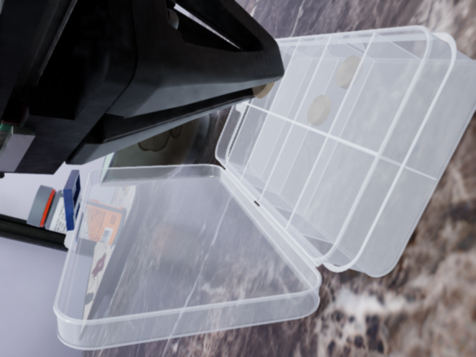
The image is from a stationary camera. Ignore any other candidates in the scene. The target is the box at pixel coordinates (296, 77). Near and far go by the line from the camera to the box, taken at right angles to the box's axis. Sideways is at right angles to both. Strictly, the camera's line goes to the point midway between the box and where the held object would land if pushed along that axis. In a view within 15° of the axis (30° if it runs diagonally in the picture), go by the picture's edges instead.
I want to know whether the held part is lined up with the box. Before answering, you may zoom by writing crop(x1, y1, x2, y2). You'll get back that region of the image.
crop(220, 20, 380, 180)
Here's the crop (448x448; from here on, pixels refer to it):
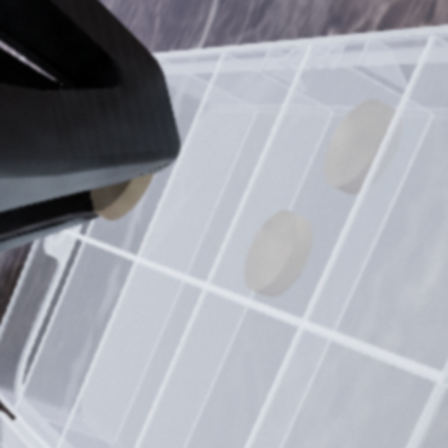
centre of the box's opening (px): (215, 161)
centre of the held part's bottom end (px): (136, 187)
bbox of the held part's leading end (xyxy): [109, 150, 164, 225]
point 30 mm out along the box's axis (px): (10, 64)
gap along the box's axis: 0.3 cm
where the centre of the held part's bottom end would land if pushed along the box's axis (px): (156, 196)
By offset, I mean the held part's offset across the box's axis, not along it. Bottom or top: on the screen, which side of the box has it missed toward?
bottom
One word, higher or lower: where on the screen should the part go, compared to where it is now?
higher
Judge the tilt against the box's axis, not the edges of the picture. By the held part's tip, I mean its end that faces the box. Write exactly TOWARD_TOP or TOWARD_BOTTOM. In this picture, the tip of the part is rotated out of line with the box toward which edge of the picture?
TOWARD_BOTTOM
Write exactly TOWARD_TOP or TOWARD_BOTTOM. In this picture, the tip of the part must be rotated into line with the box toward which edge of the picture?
TOWARD_TOP
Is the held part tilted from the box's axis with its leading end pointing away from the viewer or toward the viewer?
away
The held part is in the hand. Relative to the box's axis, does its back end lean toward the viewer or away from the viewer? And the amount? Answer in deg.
7° toward
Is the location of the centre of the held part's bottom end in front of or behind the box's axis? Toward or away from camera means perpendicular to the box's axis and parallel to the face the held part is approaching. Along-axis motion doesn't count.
behind
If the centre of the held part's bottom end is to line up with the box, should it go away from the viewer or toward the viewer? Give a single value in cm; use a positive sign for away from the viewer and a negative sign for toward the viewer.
-1.4
